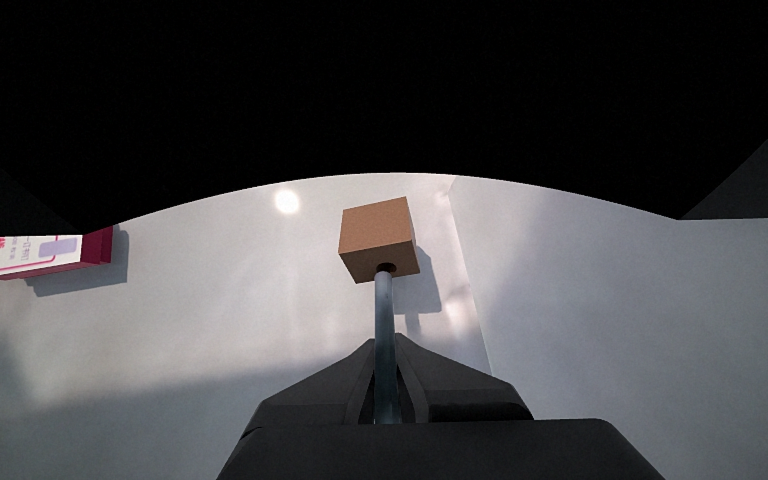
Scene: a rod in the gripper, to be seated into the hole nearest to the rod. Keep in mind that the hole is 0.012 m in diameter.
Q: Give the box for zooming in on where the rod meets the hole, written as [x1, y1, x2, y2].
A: [330, 230, 430, 330]
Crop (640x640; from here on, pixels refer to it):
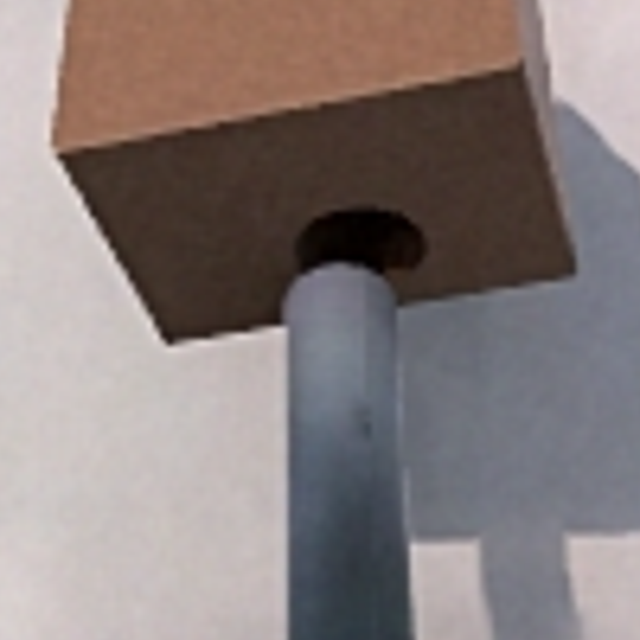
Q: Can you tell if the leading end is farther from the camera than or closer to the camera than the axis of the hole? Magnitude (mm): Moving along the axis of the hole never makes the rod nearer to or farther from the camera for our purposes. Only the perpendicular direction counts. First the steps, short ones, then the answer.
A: Leading end at (340, 294), hole at (360, 249)
Gap along the axis ≈ 1.2 mm
Pushed straight in, it lands at (340, 284)
Its miss has a component of 34.5 px farther from the camera
Scale that way ≈ 6.6 px/mm
Offset = 34.5 / 6.6 = 5.2 mm
Final answer: 5.2 mm farther
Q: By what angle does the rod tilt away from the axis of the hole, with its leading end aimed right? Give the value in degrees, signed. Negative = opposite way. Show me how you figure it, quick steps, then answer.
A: Leading end at (340, 294)
30 mm back along its center line: (348, 594)
If it were straight, that would be at (348, 599)
The difference has a component of 0.5 px right
At about 12.49 px/mm, that's 0.5 / 12.49 = 0.0 mm
Its back end leans asin(0.0 / 30) = 0° that way
Final answer: 0
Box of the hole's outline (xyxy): [293, 207, 427, 288]
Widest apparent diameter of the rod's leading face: 111 px
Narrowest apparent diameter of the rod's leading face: 68 px
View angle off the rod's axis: 53°
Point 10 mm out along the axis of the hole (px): (363, 341)
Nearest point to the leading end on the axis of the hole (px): (360, 259)
